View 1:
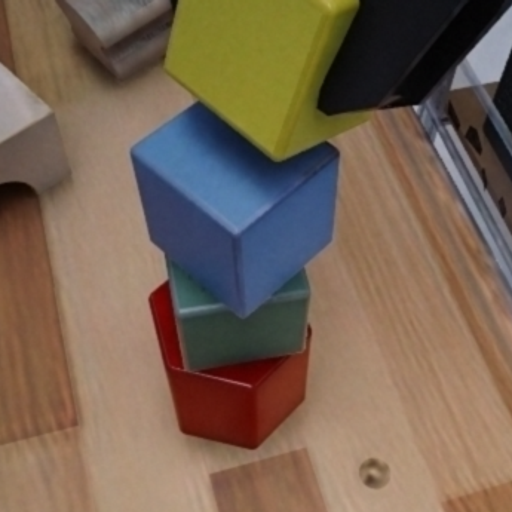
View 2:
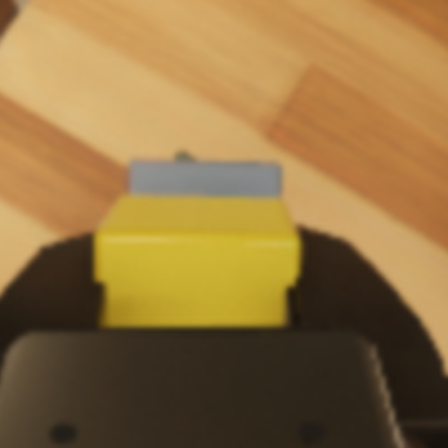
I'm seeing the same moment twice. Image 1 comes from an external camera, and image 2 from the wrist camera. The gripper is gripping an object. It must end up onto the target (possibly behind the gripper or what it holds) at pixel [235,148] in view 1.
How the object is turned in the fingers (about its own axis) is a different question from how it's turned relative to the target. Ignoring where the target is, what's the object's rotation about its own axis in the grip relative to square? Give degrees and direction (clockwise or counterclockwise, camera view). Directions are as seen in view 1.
1.6° clockwise

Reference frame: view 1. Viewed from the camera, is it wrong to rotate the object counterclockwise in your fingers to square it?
No

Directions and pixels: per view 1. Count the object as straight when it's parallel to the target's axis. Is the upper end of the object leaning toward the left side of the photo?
No

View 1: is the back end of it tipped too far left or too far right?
right

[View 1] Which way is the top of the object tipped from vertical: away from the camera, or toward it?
away

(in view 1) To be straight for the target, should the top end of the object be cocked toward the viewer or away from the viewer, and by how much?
Toward the viewer, 12.5°

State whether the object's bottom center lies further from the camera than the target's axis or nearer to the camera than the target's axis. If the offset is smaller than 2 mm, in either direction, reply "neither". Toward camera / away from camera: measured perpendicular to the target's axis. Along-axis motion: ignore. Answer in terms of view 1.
further

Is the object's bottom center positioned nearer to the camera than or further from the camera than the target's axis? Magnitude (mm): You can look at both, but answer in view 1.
further, 5 mm

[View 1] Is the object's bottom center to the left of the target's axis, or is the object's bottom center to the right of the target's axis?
right

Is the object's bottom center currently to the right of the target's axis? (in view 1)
yes
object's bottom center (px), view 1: (269, 98)
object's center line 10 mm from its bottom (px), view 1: (285, 51)
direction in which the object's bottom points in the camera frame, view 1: [-0.32, 0.66, 0.68]
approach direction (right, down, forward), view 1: [-0.06, 0.52, 0.85]
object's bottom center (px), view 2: (200, 277)
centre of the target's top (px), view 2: (203, 236)
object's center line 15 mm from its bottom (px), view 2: (196, 303)
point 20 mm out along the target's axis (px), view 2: (206, 222)
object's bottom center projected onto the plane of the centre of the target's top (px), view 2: (199, 280)
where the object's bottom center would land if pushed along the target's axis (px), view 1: (268, 127)
